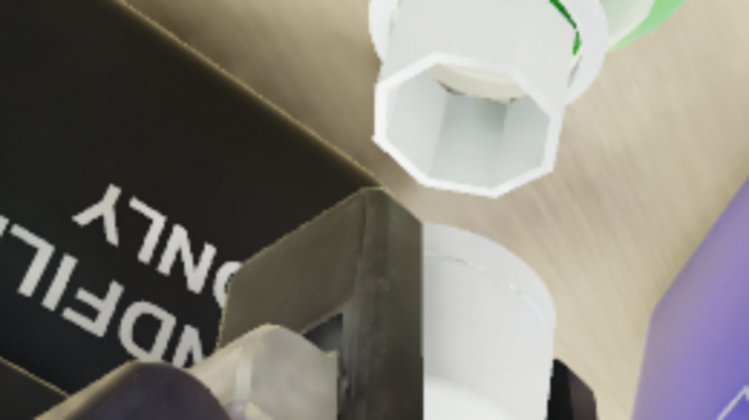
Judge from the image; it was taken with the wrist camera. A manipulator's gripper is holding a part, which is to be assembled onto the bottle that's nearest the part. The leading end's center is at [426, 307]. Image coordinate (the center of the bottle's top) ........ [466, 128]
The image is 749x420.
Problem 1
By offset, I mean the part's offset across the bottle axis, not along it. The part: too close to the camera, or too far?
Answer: Too far
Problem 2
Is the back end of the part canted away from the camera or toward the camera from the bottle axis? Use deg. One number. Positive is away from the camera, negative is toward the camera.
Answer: -1
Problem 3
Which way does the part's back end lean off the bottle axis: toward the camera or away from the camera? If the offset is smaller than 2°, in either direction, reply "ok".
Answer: ok
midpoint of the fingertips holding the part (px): [419, 326]
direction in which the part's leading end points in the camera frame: [0.10, -0.72, 0.69]
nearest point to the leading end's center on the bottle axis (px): [432, 279]
